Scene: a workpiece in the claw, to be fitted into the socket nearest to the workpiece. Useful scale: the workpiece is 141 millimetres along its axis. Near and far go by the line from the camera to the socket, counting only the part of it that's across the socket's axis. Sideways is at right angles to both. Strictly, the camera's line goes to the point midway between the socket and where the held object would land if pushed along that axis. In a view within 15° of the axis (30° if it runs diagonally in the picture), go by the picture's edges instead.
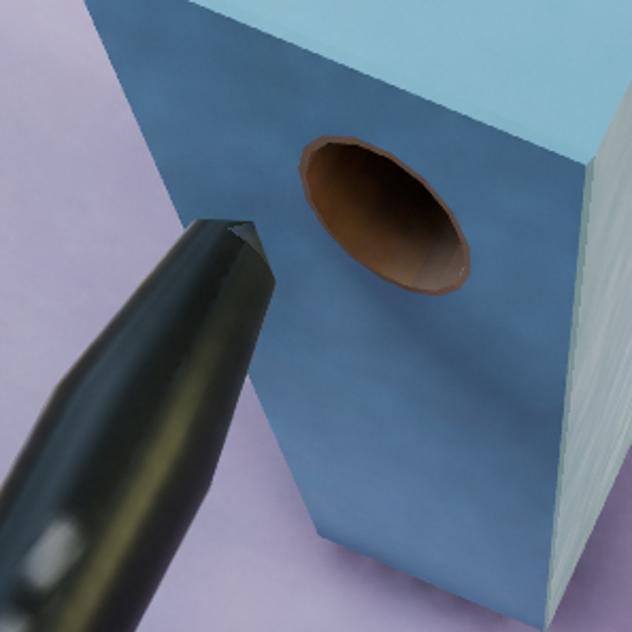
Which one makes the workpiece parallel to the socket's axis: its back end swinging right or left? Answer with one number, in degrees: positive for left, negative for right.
0
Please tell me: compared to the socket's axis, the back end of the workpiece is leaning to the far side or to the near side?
far side
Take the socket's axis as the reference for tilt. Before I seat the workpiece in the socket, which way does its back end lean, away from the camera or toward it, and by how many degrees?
Away from the camera, by 4 degrees.
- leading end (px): (252, 220)
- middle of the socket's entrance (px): (386, 222)
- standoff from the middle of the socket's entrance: 4 mm
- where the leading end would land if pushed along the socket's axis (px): (276, 176)
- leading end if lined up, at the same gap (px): (363, 266)
